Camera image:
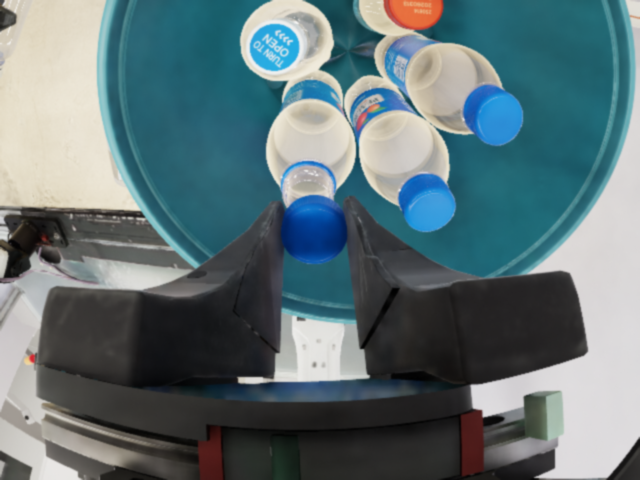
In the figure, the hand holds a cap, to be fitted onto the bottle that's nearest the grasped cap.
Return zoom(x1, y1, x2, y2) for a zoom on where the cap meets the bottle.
zoom(250, 160, 380, 290)
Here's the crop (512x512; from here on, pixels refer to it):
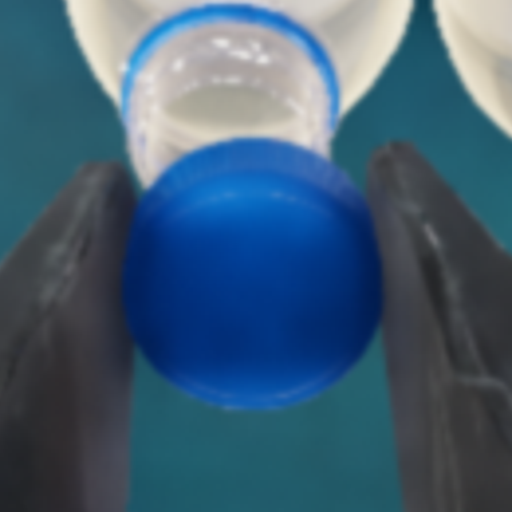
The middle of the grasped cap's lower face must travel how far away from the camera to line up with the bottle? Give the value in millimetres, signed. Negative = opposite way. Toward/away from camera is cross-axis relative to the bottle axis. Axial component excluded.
-2.4
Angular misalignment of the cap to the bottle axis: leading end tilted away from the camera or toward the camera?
away
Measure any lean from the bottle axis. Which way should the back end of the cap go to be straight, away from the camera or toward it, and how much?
Away from the camera, 14 degrees.
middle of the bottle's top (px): [227, 156]
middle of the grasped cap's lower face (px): [252, 255]
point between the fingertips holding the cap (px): [245, 136]
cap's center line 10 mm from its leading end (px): [253, 291]
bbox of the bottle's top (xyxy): [133, 74, 321, 231]
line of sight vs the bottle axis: 33 deg
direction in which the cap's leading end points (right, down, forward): [-0.02, -0.46, 0.89]
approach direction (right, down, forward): [-0.01, -0.65, 0.76]
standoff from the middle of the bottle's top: 18.0 mm
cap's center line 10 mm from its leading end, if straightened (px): [252, 309]
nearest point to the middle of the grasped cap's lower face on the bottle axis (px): [224, 239]
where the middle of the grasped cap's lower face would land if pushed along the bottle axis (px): [253, 172]
